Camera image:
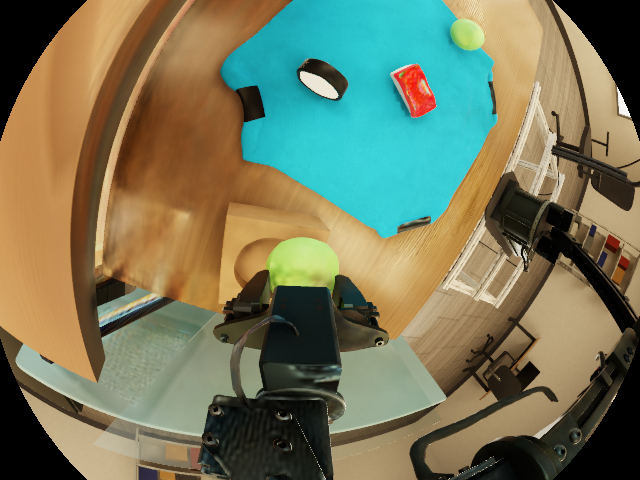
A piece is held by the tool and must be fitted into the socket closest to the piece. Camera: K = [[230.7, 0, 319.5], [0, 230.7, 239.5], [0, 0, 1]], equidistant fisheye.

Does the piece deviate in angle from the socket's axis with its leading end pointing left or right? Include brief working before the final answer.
Leading end at (302, 270)
20 mm back along its center line: (302, 285)
If it were straight, that would be at (308, 284)
The difference has a component of 6.0 px left
At about 1.28 px/mm, that's 6.0 / 1.28 = 4.7 mm
Its rear end leans asin(4.7 / 20) = 14° that way, so its leading end points right
Answer: right

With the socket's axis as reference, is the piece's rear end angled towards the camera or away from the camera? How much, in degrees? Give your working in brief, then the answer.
Leading end at (302, 270)
20 mm back along its center line: (302, 285)
If it were straight, that would be at (308, 284)
The difference has a component of 0.9 px towards the camera
At about 0.98 px/mm, that's 0.9 / 0.98 = 0.9 mm
Its rear end leans asin(0.9 / 20) = 3° that way, so its leading end points away from the camera
Answer: 3 degrees towards

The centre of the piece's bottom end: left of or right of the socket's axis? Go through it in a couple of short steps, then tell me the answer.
Leading end at (302, 270), socket at (269, 270)
Gap along the axis ≈ 15.1 mm
Pushed straight in, it lands at (299, 261)
Its miss has a component of 30.8 px right
Scale that way ≈ 1.11 px/mm
Offset = 30.8 / 1.11 = 27.7 mm
Answer: right

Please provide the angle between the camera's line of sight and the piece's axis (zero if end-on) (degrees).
34

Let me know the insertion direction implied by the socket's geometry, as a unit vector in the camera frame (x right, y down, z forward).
[-0.29, -0.44, 0.85]

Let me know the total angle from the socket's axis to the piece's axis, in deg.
14
